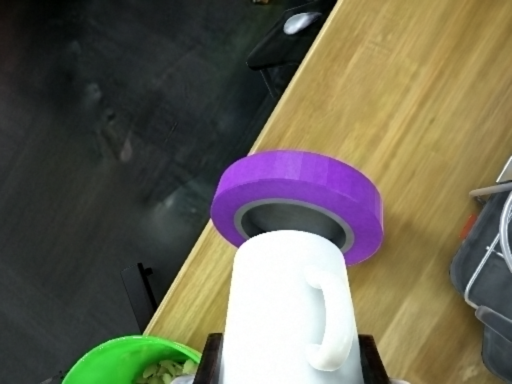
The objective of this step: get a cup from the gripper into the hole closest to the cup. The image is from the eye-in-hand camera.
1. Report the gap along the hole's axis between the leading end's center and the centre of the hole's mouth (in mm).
16
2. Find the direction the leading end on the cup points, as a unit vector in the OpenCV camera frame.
[0.04, -0.75, 0.66]
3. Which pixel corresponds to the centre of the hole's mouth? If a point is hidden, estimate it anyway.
(292, 232)
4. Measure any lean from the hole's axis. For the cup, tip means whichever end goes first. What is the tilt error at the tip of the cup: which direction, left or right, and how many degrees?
Left, 10°
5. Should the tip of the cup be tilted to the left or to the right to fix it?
The tip should be tilted to the right.
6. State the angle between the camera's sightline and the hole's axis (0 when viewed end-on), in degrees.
61
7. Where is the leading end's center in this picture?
(288, 255)
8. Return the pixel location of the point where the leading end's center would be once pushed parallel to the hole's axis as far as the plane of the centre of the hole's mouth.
(292, 233)
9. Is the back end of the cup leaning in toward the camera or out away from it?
toward
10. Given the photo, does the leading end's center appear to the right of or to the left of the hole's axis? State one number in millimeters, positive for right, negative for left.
0
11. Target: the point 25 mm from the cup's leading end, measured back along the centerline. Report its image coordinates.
(289, 293)
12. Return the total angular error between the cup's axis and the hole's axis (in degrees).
11
